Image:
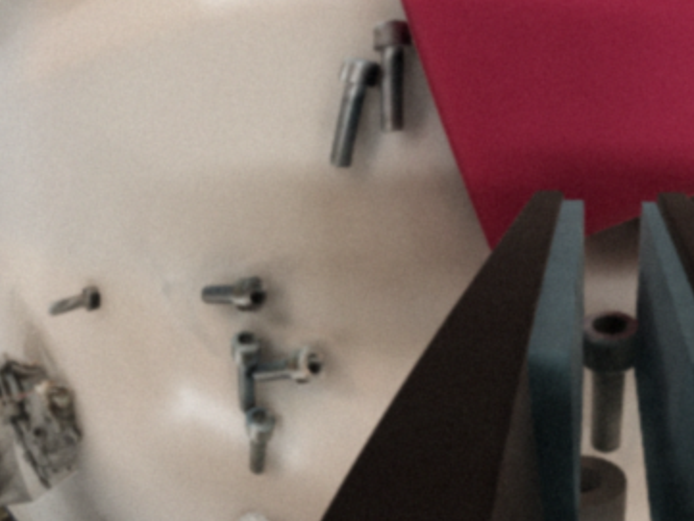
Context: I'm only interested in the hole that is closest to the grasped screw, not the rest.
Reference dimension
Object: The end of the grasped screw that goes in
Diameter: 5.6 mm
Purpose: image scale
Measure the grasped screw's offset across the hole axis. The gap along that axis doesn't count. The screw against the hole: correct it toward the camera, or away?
toward the camera
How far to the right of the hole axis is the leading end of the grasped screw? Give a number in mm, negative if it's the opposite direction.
5
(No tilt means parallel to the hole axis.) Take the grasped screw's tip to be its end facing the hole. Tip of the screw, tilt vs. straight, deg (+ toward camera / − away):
-15.9°
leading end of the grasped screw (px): (605, 443)
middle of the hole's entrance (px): (579, 479)
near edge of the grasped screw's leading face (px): (605, 454)
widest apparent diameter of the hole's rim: 47 px
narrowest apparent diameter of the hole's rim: 26 px
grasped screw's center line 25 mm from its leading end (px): (609, 330)
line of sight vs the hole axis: 55.0°
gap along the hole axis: 3 mm
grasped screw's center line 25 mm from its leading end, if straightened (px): (608, 313)
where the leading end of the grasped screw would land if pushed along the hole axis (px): (605, 455)
